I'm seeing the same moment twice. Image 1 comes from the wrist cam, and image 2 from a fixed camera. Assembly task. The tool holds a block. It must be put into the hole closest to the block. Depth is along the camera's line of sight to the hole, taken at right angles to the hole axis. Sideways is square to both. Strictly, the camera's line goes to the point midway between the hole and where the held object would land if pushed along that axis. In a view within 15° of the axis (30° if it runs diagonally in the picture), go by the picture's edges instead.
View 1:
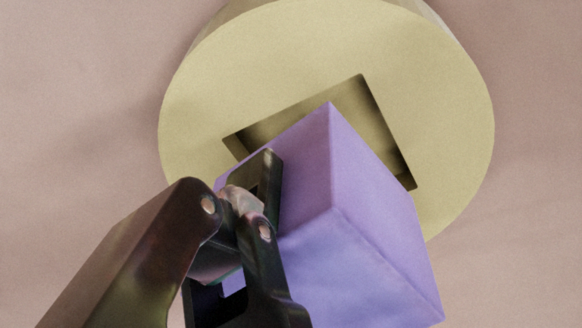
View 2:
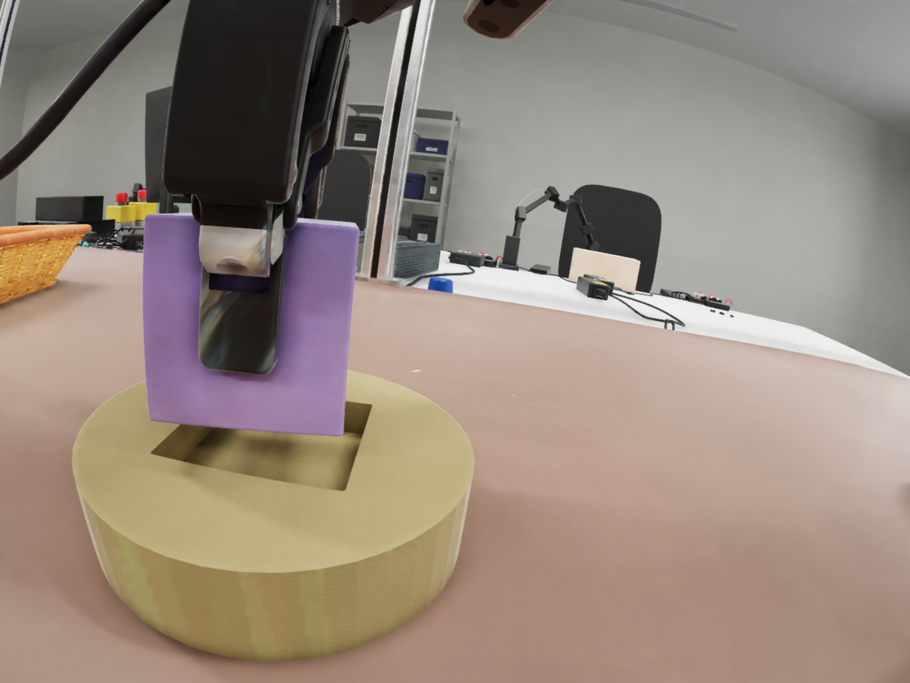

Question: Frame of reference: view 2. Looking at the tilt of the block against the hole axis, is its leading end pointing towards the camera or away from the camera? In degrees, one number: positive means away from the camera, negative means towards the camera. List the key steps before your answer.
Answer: Leading end at (258, 393)
30 mm back along its center line: (259, 309)
If it were straight, that would be at (259, 310)
The difference has a component of 0.4 px away from the camera
At about 0.7 px/mm, that's 0.4 / 0.7 = 0.6 mm
Its tail end leans asin(0.6 / 30) = 1° that way, so its leading end points towards the camera
So: -1
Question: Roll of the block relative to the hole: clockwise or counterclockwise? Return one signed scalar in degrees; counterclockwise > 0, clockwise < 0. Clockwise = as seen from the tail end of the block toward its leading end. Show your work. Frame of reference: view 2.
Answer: Across its leading end, its midline runs from (178, 386) to (343, 399)
Matched to the hole, that would run from (184, 381) to (341, 405)
So it's rolled about 11° counterclockwise
So: +11
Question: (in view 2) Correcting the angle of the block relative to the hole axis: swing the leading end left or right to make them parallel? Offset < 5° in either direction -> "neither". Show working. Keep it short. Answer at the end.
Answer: Leading end at (258, 393)
30 mm back along its center line: (259, 309)
If it were straight, that would be at (259, 310)
The difference has a component of 0.5 px right
At about 2.91 px/mm, that's 0.5 / 2.91 = 0.2 mm
Its tail end leans asin(0.2 / 30) = 0° that way
So: neither
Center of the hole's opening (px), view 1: (322, 164)
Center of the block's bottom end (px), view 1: (314, 188)
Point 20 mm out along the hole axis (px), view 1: (323, 193)
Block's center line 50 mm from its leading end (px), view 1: (313, 281)
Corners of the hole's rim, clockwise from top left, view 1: (220, 139), (361, 72), (418, 187), (293, 233)
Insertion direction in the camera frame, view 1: [0.04, -0.60, 0.80]
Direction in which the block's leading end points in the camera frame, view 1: [0.05, -0.58, 0.81]
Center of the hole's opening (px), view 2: (272, 427)
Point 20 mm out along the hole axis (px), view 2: (271, 376)
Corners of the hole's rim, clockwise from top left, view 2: (149, 453), (226, 383), (372, 404), (344, 491)
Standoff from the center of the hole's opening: 13.0 mm
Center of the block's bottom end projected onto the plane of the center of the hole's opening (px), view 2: (259, 426)
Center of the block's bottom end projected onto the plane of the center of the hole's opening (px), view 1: (313, 169)
